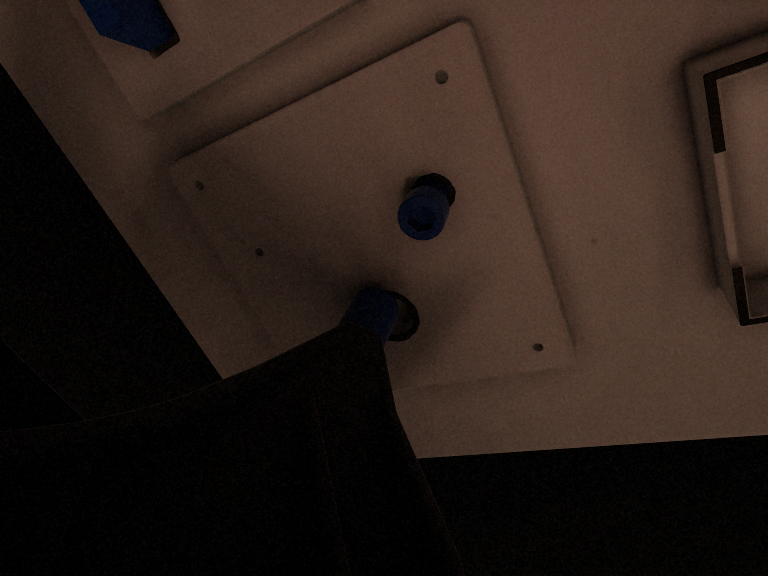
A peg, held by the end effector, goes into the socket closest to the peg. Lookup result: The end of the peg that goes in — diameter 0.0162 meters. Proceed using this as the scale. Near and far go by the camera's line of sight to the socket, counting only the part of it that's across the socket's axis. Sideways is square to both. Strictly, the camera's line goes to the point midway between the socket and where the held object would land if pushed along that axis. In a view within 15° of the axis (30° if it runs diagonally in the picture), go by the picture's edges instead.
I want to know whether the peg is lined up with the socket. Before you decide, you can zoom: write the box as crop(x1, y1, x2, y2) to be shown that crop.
crop(310, 220, 460, 370)
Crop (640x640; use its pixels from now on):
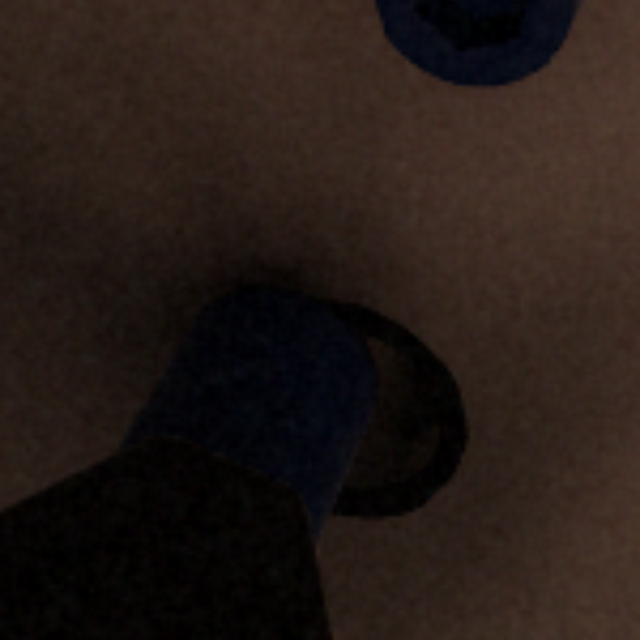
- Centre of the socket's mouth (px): x=340, y=412
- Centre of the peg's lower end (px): x=282, y=368
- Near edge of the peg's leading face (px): x=319, y=294
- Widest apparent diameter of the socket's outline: 205 px
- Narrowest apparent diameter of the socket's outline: 160 px
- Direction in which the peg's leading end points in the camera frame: [0.27, -0.51, 0.82]
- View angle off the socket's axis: 39°
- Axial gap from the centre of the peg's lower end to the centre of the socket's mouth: 5 mm
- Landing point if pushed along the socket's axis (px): x=300, y=336
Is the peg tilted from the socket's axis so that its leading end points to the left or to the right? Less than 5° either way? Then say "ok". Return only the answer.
ok
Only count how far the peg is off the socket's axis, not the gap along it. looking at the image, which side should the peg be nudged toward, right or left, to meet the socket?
right
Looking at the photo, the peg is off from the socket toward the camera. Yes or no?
Yes
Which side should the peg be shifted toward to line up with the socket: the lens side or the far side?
the far side
